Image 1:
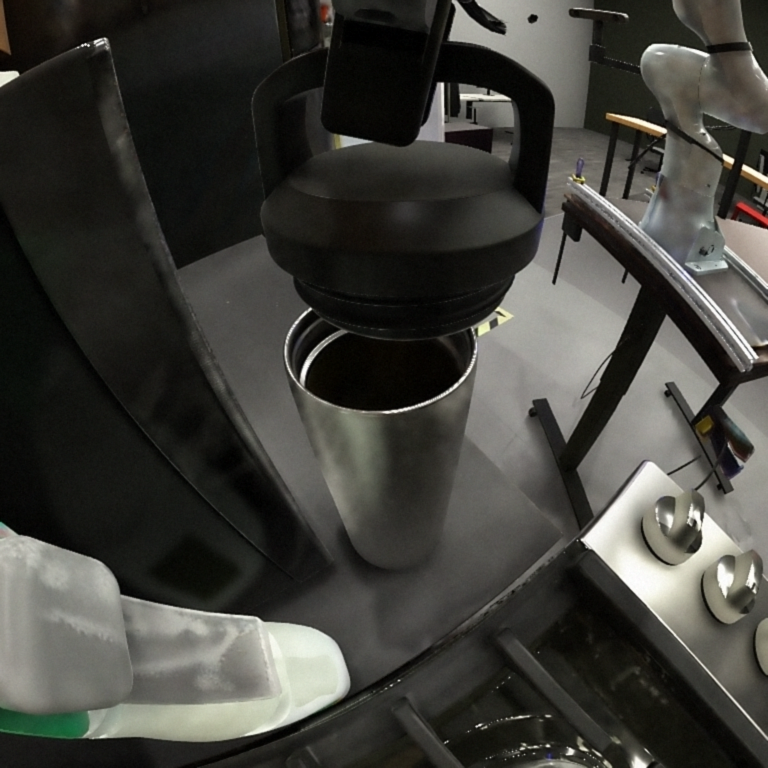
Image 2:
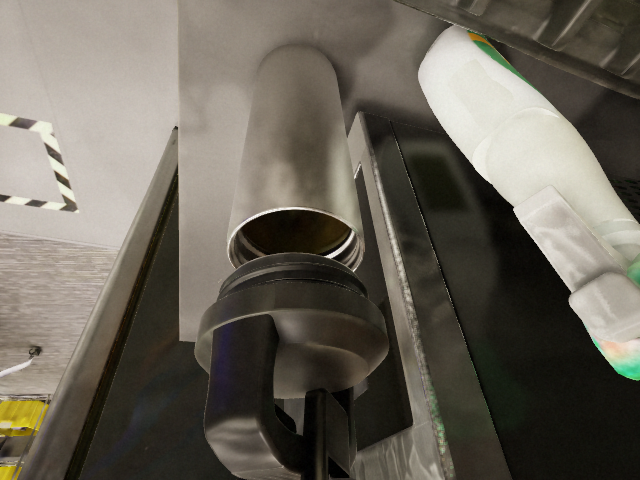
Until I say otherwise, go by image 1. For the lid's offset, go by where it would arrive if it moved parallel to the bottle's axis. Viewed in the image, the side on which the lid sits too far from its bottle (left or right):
Right

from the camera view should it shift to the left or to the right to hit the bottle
to the left

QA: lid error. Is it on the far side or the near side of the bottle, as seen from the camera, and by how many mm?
Near side, 7 mm

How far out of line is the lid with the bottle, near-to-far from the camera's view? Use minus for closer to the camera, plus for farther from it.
-7 mm

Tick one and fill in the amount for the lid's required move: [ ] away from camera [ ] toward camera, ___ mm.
Away from camera, 7 mm
